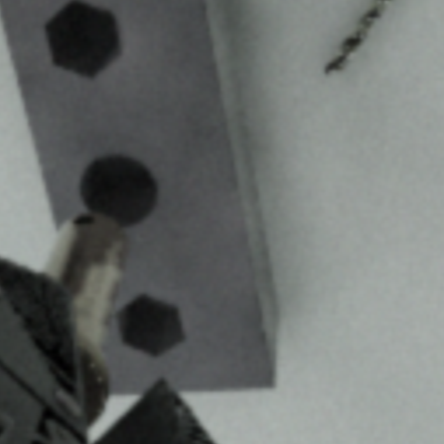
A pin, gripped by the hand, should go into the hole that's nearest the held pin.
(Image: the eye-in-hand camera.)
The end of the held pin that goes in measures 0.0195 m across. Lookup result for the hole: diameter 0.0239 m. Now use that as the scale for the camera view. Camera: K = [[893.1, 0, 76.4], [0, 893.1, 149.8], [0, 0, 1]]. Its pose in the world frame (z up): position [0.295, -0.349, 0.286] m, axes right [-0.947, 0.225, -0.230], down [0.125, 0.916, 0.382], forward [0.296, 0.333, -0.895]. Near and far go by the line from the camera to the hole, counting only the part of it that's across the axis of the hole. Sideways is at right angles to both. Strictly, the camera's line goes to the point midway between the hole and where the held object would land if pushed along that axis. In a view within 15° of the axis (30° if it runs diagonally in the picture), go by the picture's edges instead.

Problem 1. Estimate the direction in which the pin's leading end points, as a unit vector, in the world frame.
[0.06, 0.04, -1.00]
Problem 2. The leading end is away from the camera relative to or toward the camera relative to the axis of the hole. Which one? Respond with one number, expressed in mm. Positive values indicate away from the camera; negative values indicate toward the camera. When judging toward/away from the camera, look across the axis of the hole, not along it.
-2
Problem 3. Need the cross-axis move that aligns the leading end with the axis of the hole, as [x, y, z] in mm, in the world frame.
[0.7, 1.4, 0.0]
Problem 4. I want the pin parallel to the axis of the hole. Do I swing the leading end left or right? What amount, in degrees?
right, 2°
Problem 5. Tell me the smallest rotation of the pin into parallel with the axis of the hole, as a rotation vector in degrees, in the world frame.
[-2, 4, 0]
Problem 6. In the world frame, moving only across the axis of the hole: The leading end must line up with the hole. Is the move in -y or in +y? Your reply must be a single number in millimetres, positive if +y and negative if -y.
1
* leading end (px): (93, 245)
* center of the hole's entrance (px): (118, 191)
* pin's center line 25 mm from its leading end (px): (76, 291)
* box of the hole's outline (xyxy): [79, 155, 157, 226]
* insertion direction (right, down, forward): [0.23, -0.38, 0.89]
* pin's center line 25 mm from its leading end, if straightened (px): (71, 295)
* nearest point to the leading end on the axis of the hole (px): (92, 250)
